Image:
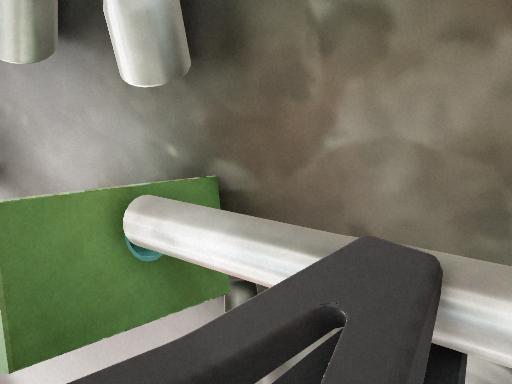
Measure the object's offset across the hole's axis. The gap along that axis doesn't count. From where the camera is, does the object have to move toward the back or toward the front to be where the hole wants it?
back
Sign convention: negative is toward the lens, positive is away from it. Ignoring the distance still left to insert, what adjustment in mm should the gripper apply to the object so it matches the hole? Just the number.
5.5
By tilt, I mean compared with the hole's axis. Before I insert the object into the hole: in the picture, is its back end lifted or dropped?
Dropped
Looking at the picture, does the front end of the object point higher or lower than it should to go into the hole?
higher
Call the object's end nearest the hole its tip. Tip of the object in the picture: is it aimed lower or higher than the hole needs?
higher
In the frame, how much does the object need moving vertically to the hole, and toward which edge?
2.4 mm, toward the bottom edge
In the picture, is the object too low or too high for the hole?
It's too high in the picture.
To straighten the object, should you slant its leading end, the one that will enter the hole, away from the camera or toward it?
toward
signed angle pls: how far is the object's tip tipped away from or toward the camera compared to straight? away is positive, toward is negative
+7°
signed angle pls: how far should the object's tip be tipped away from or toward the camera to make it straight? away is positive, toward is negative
-7°
